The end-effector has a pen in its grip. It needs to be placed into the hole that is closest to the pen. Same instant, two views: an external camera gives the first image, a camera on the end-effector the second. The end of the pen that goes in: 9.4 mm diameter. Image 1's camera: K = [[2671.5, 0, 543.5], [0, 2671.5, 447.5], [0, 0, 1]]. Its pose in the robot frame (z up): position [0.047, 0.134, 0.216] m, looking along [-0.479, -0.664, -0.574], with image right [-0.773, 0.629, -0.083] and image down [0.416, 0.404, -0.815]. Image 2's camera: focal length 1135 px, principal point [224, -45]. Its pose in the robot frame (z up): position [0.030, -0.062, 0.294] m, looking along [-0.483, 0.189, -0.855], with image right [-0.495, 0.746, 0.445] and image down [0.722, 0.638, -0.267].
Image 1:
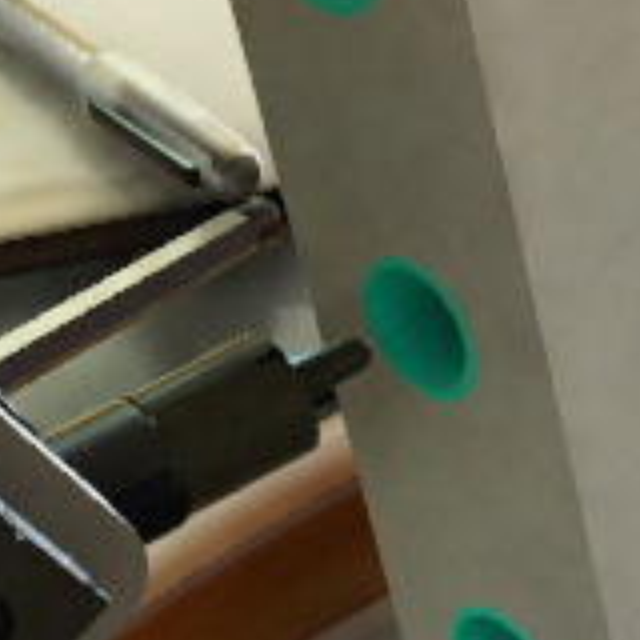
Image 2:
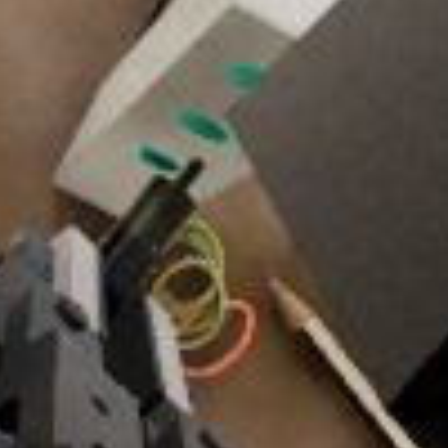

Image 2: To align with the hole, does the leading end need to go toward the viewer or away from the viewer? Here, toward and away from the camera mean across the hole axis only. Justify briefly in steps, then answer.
Image 2: leading end at [201, 159], hole at [201, 127]
Image 1: leading end at [369, 346], hole at [416, 329]
Let g be the gap along the axis, d the offset away from image 2's camera, and s the offset to the right in image 2
s ≈ 2.3 mm
In image 2 it looks 5.1 mm out along the axis: 0.95 g + 0.32 d = 5.1
In image 1 it looks -0.8 mm across the axis (down is positive): 0.94 d + 0.34 s = -0.8
Solving: g = 5.9 mm, d = -1.7 mm
Answer: away

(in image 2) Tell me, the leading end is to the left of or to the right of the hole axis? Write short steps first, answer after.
Leading end at [201, 159], hole at [201, 127]
Gap along the axis ≈ 6.0 mm
Pushed straight in, it lands at [214, 129]
Its miss has a component of 13.1 px to the right
Scale that way ≈ 5.63 px/mm
Offset = 13.1 / 5.63 = 2.3 mm
Answer: right

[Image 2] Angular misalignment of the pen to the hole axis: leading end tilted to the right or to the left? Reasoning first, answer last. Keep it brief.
Leading end at [201, 159]
20 mm back along its center line: [129, 250]
If it were straight, that would be at [153, 265]
The difference has a component of 27.7 px to the left
At about 5.99 px/mm, that's 27.7 / 5.99 = 4.6 mm
Its tail end leans asin(4.6 / 20) = 13° that way, so its leading end points to the right
Answer: right
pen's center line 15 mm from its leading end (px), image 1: [190, 439]
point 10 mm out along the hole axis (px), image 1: [318, 391]
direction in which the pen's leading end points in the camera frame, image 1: [0.81, -0.45, 0.37]
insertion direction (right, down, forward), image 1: [0.68, -0.47, 0.56]
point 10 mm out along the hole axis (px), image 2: [178, 177]
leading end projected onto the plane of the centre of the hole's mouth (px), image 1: [428, 309]

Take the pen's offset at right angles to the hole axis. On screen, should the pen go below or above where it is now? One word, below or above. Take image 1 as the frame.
below

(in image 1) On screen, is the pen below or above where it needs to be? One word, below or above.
above
